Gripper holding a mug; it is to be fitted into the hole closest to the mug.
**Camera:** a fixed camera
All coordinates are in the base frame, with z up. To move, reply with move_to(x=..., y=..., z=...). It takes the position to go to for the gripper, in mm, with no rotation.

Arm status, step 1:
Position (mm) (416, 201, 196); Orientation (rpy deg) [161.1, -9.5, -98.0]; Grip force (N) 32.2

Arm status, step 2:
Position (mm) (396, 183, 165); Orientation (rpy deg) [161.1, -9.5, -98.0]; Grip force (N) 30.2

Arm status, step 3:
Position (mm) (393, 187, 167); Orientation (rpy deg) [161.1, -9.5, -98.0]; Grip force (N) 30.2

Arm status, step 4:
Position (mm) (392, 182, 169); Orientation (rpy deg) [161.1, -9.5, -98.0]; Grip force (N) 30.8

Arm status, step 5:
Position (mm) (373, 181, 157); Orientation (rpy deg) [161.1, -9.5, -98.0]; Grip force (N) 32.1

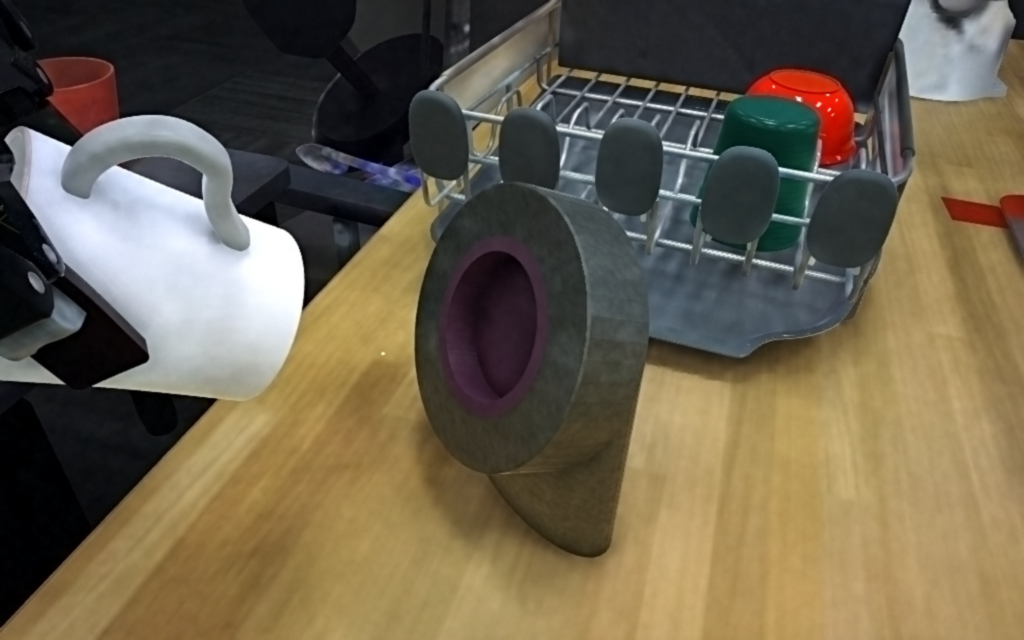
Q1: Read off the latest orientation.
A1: [161.1, -9.5, -98.0]

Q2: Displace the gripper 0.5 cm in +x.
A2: move_to(x=378, y=181, z=157)
